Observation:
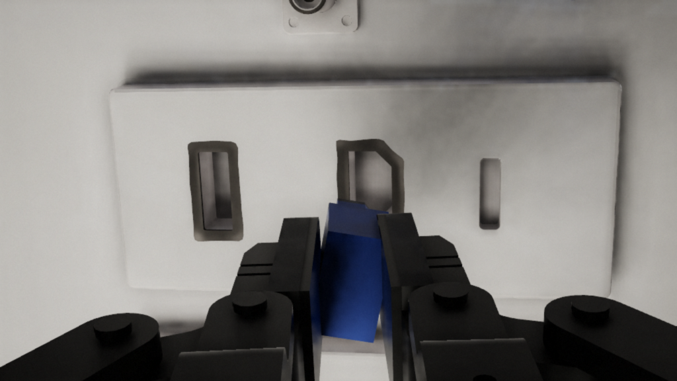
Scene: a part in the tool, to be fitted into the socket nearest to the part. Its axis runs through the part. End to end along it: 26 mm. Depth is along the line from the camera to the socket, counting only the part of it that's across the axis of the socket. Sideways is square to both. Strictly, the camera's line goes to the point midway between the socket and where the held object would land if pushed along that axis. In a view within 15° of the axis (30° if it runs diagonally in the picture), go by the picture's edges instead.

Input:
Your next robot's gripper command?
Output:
Tilt the part's back end 9° to the left, pivoting on its leading end. Move the part 6.8 mm nearer to the camera. Then guide it straight in.
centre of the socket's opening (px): [370, 191]
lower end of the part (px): [349, 236]
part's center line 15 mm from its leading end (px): [350, 264]
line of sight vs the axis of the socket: 15°
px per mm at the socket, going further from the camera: 4.2
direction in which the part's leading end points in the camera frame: [0.00, -0.30, 0.95]
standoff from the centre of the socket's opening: 15.8 mm
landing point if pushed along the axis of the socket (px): [358, 216]
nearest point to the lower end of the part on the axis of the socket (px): [362, 208]
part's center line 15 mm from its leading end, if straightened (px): [339, 259]
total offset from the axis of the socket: 6.8 mm
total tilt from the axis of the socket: 9°
